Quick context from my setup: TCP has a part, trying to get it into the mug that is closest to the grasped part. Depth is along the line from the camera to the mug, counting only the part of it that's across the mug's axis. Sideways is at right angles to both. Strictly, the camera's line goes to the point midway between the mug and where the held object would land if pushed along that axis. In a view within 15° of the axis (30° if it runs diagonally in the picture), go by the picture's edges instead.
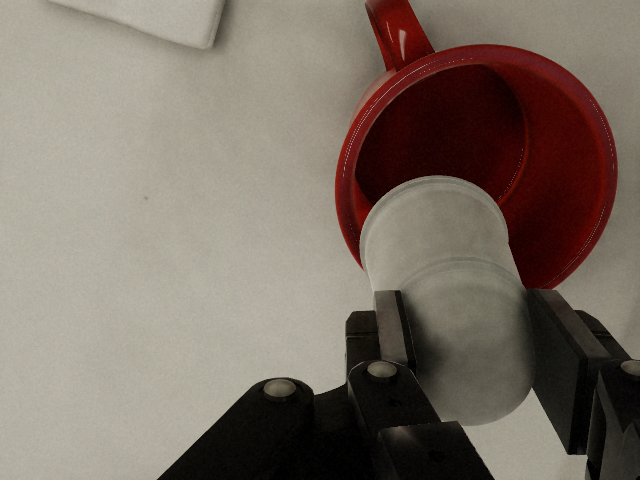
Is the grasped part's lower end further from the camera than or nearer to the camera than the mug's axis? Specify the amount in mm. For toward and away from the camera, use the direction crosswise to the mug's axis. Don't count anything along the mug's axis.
Further, 2.6 mm

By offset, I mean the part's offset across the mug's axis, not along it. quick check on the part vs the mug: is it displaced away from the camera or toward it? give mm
away from the camera, 2.6 mm

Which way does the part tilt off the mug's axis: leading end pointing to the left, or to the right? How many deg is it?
Right, 3.3°

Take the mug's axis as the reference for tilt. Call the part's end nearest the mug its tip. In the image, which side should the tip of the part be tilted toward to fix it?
Left

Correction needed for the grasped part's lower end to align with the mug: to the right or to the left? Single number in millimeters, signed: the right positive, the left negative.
20.6

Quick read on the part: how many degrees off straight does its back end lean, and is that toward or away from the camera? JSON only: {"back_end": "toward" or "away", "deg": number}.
{"back_end": "away", "deg": 5.3}

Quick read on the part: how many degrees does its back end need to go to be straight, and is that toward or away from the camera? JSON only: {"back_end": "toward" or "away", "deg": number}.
{"back_end": "toward", "deg": 5.3}

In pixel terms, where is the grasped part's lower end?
[432, 244]

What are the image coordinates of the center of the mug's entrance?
[477, 191]

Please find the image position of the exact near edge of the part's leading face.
[395, 186]

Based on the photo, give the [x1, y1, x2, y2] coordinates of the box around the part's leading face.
[359, 174, 506, 307]

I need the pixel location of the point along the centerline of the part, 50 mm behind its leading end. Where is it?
[461, 331]

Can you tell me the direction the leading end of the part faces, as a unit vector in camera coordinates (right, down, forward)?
[0.01, -0.42, 0.91]

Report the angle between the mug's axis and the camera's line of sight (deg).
19.0°

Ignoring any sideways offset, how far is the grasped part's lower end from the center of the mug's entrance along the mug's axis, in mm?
14.2 mm

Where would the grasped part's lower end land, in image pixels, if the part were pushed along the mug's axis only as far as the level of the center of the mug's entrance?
[426, 230]
